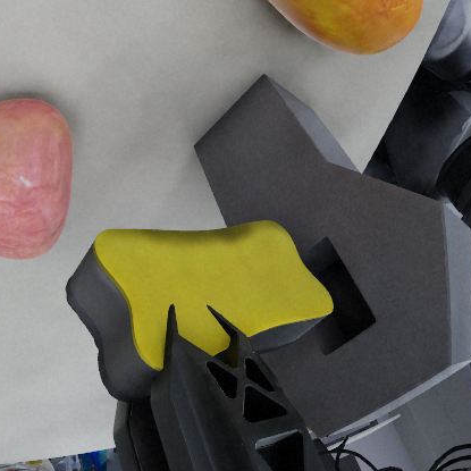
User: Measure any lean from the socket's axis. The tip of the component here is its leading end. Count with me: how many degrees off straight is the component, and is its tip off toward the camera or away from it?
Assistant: 2 degrees, away from the camera.
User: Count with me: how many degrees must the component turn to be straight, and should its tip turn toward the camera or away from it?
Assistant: 2 degrees, toward the camera.
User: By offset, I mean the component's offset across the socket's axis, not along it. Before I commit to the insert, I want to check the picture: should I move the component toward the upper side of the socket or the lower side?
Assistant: Move it toward the lower side in the picture.
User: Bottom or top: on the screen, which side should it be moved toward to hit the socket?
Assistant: bottom
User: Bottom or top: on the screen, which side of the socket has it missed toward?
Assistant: top
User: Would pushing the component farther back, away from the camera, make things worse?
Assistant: Yes
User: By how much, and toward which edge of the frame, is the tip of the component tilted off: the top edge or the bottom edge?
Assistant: 15° toward the top edge
